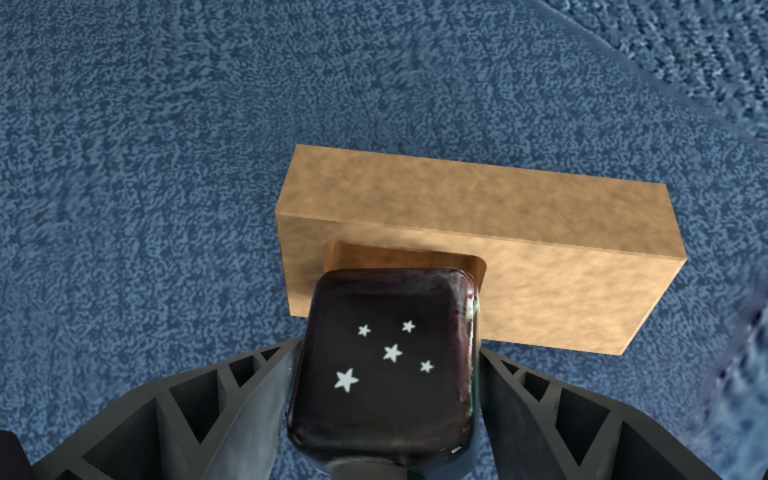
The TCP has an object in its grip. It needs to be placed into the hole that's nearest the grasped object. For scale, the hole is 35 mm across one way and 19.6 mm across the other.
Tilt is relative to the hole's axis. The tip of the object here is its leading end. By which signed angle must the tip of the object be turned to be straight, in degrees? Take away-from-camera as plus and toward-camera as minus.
+6°

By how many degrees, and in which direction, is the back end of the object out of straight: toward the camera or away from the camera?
6°, away from the camera

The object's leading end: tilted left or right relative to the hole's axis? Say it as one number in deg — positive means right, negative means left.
0

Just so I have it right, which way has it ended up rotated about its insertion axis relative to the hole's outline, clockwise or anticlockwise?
Anticlockwise

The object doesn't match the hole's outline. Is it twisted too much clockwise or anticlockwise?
anticlockwise

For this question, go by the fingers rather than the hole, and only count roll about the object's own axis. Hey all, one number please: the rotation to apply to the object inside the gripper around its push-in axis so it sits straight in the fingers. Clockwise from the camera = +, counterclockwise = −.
12°

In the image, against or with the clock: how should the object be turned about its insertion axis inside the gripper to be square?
with the clock

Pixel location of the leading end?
(400, 290)

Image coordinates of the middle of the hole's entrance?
(402, 276)

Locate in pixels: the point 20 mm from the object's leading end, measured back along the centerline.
(390, 377)

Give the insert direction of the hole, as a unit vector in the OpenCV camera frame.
[0.12, -0.74, 0.66]

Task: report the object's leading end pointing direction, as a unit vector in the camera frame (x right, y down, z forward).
[0.11, -0.81, 0.58]

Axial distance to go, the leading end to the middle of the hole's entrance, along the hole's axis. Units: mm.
4 mm

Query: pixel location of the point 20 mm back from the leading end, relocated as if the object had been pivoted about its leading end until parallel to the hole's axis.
(390, 373)

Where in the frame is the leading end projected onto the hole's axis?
(400, 290)

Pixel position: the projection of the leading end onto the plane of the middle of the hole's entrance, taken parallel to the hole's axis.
(401, 276)
